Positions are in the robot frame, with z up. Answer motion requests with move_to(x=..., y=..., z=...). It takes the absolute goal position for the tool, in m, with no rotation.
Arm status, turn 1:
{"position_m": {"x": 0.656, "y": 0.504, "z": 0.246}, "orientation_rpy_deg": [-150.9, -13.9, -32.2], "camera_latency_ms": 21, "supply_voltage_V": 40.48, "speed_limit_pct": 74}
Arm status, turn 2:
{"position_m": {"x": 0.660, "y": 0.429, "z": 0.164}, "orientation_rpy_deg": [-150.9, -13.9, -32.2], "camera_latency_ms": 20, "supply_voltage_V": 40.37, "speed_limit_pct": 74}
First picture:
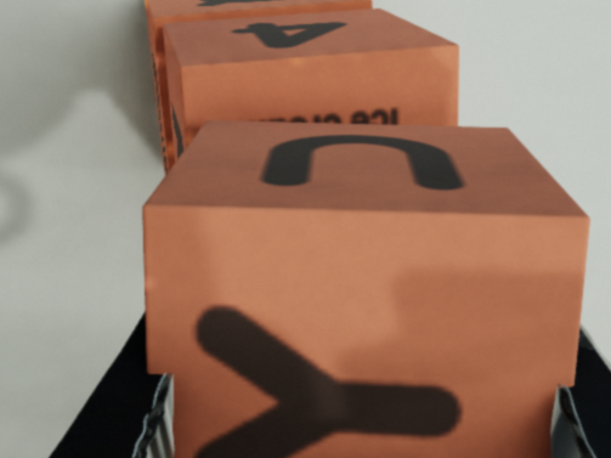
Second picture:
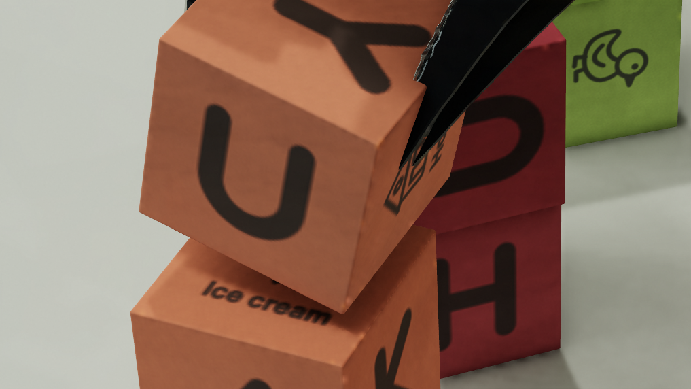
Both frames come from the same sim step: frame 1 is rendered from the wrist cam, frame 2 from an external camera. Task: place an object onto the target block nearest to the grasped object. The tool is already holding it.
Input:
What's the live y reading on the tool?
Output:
0.429
